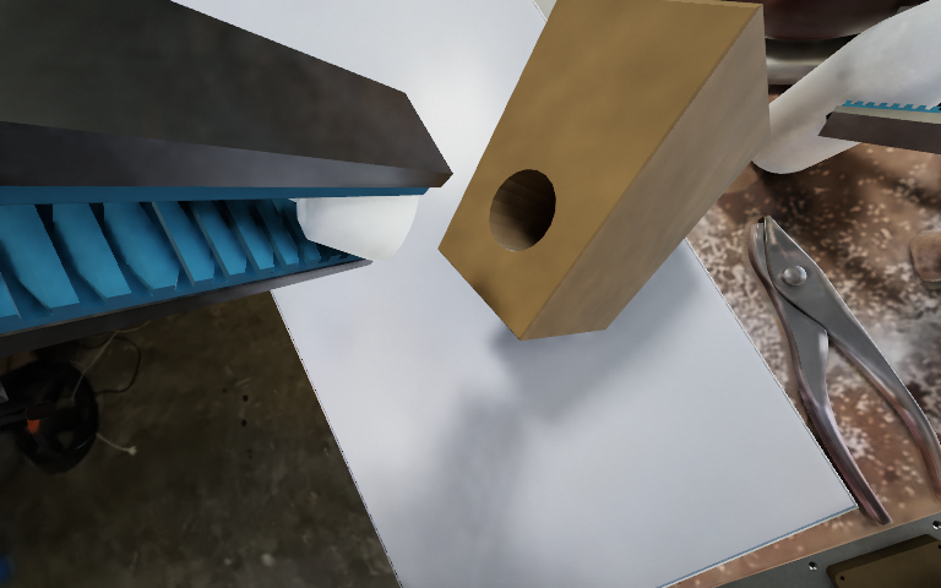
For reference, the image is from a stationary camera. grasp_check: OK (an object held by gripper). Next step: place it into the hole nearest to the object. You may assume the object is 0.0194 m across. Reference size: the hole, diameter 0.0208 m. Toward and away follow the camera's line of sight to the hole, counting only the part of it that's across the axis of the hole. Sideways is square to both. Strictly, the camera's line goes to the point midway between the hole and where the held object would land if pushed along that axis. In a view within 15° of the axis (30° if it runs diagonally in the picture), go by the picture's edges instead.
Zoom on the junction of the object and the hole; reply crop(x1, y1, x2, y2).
crop(310, 70, 610, 370)
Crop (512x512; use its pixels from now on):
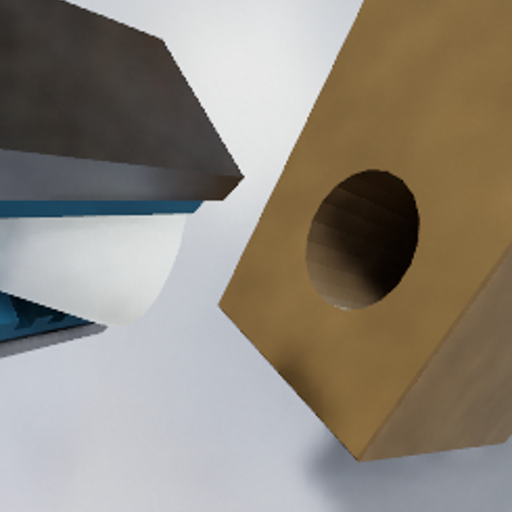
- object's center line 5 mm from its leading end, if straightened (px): [100, 238]
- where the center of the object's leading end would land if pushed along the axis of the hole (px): [325, 291]
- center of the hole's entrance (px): [357, 240]
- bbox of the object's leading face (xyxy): [103, 167, 188, 328]

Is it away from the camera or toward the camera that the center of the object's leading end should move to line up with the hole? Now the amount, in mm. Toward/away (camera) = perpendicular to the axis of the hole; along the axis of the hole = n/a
toward, 3.2 mm

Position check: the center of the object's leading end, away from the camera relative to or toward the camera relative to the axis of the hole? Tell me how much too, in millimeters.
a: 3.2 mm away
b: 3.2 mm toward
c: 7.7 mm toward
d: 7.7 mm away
a

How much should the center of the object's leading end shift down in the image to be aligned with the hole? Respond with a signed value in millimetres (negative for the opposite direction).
-8.7

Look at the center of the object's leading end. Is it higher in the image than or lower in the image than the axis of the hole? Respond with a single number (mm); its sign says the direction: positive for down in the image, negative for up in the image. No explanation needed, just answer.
8.7

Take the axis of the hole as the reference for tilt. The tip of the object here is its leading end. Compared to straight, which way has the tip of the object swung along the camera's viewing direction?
Toward the camera

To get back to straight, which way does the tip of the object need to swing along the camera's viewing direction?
Away from the camera
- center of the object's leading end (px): [141, 247]

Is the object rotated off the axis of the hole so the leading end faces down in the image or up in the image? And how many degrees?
down, 8.5 deg

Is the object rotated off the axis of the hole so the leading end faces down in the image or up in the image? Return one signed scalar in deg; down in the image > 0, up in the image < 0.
8.5
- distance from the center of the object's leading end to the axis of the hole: 9.3 mm
